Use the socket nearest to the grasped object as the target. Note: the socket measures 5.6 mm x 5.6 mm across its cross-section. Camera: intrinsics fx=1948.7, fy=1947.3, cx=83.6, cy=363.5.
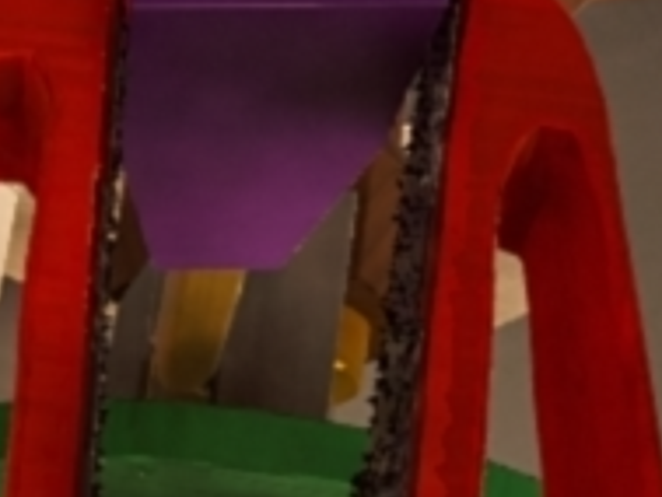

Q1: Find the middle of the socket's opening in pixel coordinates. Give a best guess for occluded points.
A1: [179, 377]

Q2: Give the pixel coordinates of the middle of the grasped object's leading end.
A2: [181, 366]

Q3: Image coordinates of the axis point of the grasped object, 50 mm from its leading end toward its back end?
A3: [239, 140]

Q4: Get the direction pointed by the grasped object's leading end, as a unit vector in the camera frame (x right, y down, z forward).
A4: [-0.02, 0.28, 0.96]

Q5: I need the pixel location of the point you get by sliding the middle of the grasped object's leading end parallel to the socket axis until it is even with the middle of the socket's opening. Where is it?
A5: [182, 379]

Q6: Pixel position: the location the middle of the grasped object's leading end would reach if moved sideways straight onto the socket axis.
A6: [178, 364]

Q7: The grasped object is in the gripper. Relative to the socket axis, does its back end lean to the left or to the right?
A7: right

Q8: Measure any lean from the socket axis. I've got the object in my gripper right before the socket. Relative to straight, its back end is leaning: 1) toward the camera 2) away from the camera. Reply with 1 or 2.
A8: 1

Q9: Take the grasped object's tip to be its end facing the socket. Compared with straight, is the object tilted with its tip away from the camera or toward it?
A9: It's tilted with its tip away from the camera.
